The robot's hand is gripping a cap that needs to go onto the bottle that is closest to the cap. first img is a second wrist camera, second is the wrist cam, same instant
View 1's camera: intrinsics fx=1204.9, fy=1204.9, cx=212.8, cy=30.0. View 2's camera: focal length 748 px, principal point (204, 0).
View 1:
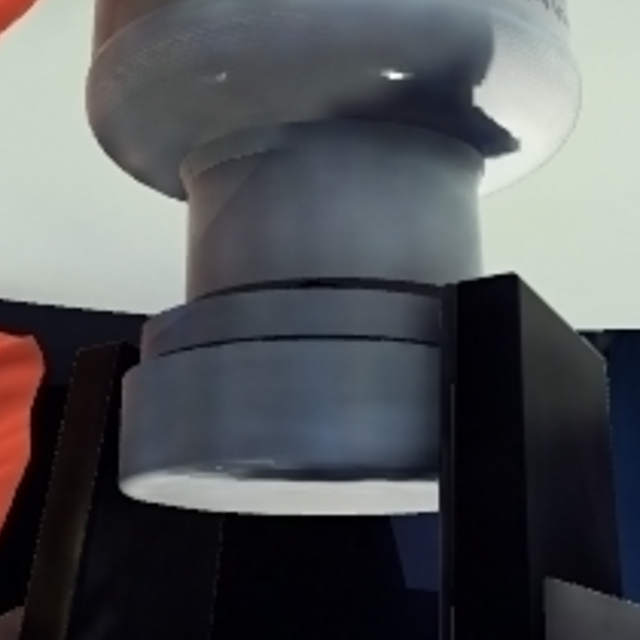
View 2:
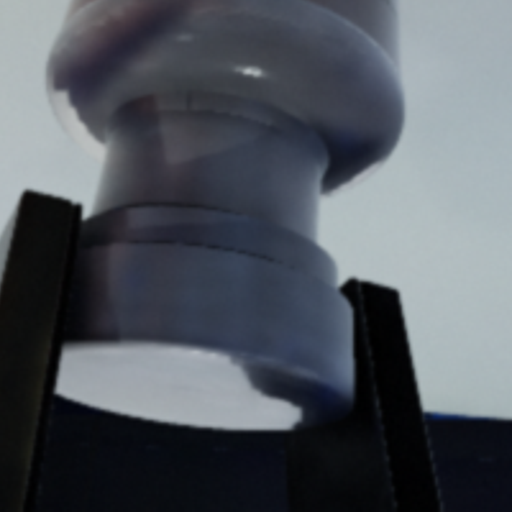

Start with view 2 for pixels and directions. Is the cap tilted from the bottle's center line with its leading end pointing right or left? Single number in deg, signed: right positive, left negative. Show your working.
Leading end at (199, 264)
10 mm back along its center line: (190, 344)
If it were straight, that would be at (188, 344)
The difference has a component of 2.5 px right
At about 8.05 px/mm, that's 2.5 / 8.05 = 0.3 mm
Its back end leans asin(0.3 / 10) = 2° that way, so its leading end points left
=> -2
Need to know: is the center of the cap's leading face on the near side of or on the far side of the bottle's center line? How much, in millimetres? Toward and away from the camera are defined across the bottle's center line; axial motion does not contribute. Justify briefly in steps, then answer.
View 2: leading end at (199, 264), bottle at (200, 252)
View 1: leading end at (316, 334), bottle at (334, 313)
Let g be the gap along the axis, d the offset away from view 2's camera, and s the offset to the right in view 2
s ≈ 0.2 mm
In view 2 it looks 1.5 mm out along the axis: 0.94 g + 0.33 d = 1.5
In view 1 it looks -2.0 mm across the axis (right is positive): 0.79 d + 0.62 s = -2.0
Solving: g = 2.5 mm, d = -2.7 mm
=> near side, 2.7 mm
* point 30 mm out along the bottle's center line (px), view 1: (343, 629)
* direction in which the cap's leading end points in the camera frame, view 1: [0.01, -0.89, 0.46]
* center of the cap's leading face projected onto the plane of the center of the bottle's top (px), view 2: (202, 245)
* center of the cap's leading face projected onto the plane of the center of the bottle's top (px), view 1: (315, 310)
